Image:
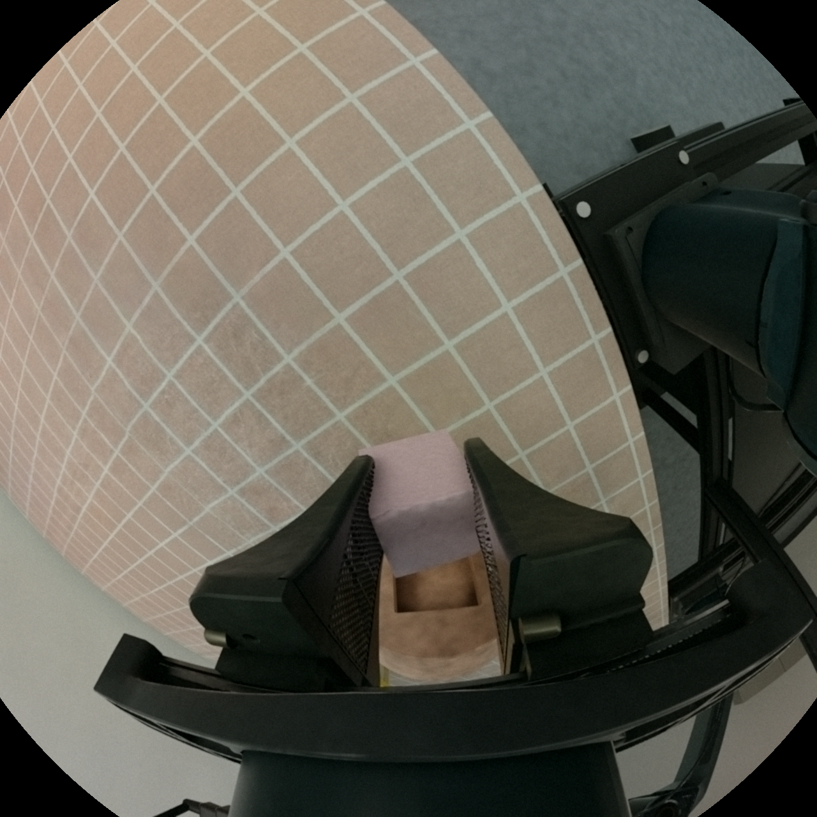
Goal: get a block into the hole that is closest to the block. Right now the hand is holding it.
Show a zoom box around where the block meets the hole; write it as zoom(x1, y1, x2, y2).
zoom(290, 400, 560, 670)
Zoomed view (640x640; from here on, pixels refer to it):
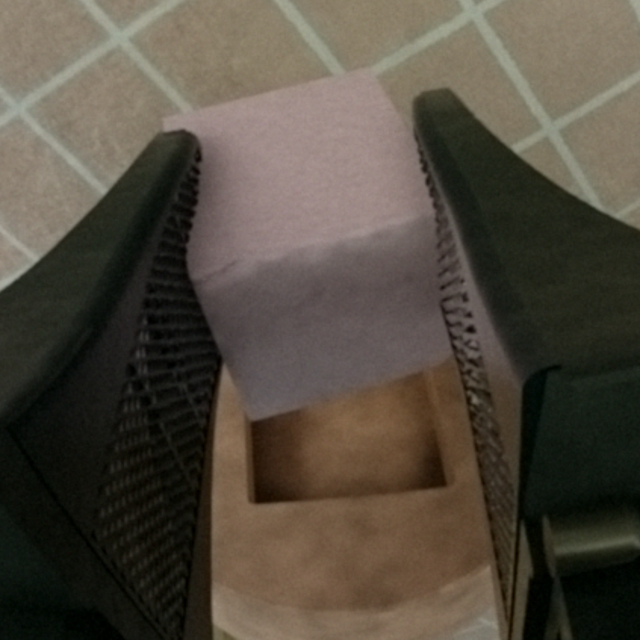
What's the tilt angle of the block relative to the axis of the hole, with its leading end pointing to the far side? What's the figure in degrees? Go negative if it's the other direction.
-1
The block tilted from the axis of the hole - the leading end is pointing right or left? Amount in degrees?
6 degrees right
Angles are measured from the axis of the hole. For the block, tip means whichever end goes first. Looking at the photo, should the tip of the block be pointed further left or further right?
It should be pointed further left.
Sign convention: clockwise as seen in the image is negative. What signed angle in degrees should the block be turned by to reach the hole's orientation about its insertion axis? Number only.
-10
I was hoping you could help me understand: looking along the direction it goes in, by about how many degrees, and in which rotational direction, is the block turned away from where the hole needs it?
10° counterclockwise
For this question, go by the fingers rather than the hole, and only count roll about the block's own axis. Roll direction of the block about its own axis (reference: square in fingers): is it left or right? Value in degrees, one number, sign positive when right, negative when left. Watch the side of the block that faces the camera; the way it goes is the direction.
11
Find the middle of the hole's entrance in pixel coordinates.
(340, 410)
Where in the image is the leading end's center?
(329, 310)
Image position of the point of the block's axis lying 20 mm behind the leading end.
(307, 220)
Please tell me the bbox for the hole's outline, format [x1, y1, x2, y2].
[239, 324, 456, 505]
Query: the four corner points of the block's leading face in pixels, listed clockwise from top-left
(209, 267), (400, 213), (472, 357), (240, 426)
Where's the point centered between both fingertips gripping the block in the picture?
(315, 179)
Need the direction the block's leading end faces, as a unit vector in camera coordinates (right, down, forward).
[0.20, 0.87, 0.45]
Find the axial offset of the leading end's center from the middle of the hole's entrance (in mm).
29.4
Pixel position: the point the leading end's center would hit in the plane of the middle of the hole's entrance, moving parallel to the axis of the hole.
(339, 410)
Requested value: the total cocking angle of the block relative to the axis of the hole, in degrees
6
